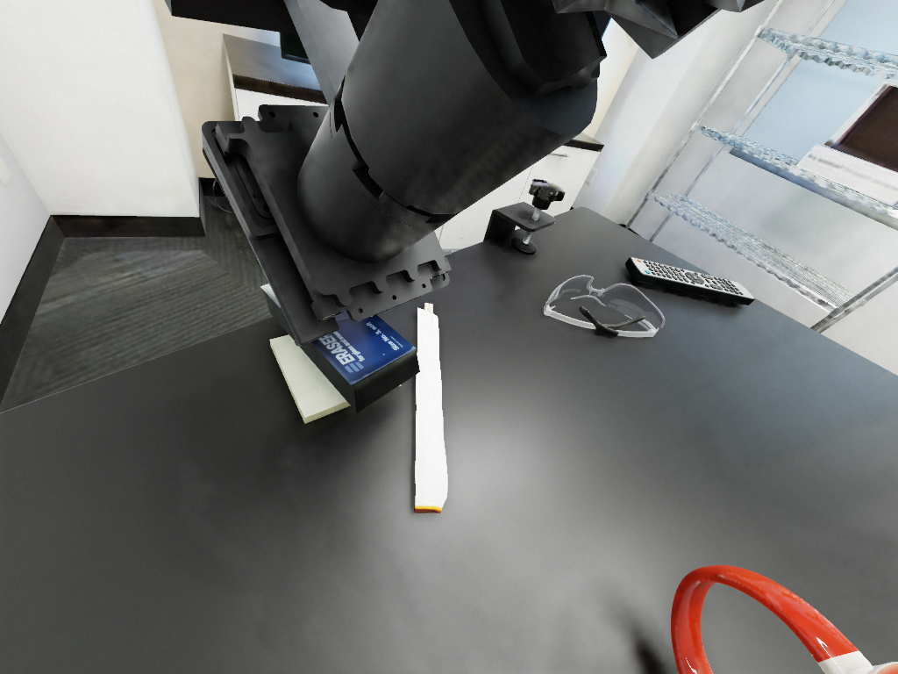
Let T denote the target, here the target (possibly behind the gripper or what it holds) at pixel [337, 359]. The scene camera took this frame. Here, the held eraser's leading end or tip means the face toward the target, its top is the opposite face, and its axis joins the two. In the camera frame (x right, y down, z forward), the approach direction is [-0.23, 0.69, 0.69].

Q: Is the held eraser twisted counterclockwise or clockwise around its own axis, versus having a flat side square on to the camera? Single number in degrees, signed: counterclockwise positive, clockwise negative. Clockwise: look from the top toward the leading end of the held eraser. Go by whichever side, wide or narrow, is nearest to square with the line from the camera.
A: 24.8
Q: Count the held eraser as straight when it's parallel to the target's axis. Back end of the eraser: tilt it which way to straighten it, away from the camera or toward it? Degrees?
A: Toward the camera, 3.7°
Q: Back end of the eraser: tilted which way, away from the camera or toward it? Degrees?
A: Away from the camera, 3.7°
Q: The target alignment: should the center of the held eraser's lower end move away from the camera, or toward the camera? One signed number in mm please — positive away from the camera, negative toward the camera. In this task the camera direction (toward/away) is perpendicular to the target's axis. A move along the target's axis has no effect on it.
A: -4.2
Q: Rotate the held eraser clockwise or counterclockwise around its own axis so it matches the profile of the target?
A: clockwise
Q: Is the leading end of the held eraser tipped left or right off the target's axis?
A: right
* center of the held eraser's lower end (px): (341, 341)
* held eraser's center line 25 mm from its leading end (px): (336, 316)
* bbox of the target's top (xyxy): [269, 315, 404, 418]
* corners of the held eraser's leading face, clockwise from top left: (269, 313), (329, 290), (421, 372), (357, 413)
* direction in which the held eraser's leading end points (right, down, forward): [-0.10, 0.73, 0.68]
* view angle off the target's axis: 39.9°
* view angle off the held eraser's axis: 47.0°
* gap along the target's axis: 16.8 mm
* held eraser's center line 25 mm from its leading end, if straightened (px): (341, 317)
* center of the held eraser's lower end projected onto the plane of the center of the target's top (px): (340, 355)
